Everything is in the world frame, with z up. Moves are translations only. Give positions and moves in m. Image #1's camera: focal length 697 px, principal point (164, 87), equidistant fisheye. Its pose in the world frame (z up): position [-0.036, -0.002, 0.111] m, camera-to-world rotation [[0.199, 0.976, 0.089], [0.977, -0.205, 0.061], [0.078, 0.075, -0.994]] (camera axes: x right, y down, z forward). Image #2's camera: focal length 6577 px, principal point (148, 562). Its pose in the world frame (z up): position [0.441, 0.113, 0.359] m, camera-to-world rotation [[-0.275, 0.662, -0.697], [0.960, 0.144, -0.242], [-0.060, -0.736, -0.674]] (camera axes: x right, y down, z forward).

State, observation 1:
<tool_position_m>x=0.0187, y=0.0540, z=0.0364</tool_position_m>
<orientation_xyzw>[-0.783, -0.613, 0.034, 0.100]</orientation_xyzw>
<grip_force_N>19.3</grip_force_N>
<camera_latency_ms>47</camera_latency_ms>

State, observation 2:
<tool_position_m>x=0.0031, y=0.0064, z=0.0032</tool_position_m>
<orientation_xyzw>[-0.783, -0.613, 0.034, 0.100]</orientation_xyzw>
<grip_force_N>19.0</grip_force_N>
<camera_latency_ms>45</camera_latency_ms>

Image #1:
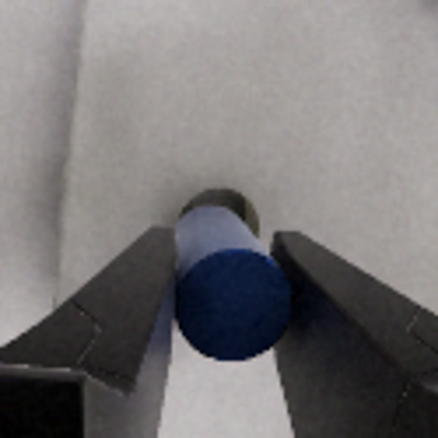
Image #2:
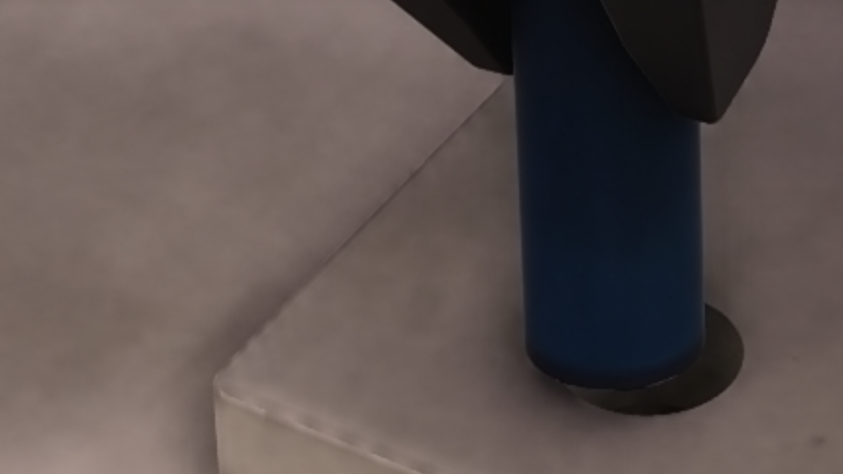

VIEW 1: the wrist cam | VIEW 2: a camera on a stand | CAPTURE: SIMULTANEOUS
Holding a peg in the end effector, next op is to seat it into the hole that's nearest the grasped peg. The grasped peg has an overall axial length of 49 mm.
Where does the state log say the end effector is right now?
x=0.0031, y=0.0064, z=0.0032
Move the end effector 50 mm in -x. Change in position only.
x=-0.0500, y=0.0000, z=0.0000
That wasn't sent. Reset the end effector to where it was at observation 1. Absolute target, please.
x=0.0187, y=0.0540, z=0.0364
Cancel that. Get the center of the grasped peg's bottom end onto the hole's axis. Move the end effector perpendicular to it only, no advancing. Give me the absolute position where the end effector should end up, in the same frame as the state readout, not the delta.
x=0.0010, y=0.0089, z=0.0032
